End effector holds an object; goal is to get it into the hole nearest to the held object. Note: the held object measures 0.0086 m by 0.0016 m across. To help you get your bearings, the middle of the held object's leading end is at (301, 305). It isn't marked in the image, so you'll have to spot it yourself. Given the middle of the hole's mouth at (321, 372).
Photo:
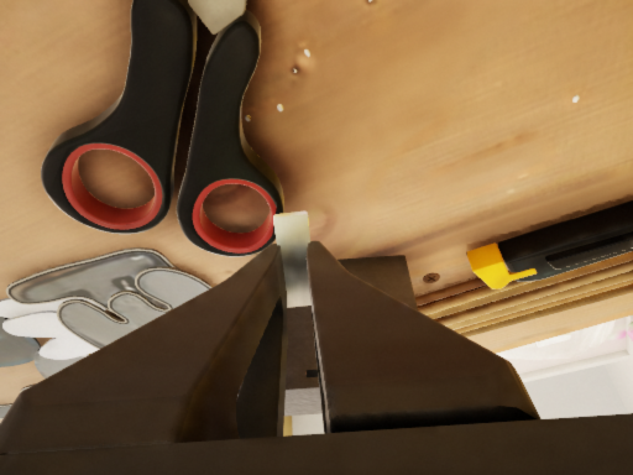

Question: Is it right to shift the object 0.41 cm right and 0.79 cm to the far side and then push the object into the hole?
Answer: No. That move goes the wrong way. Swing the object's tail end 14° to the near side, pivoting on its leading end. Shift the object 0.41 cm right and 0.79 cm to the near side. Then push it straight in.
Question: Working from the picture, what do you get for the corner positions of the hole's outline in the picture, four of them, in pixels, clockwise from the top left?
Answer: (305, 370), (336, 368), (336, 375), (306, 377)
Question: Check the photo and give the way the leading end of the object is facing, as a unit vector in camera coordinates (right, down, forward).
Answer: [0.08, 0.81, 0.58]
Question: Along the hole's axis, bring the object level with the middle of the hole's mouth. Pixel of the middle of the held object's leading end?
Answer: (306, 350)
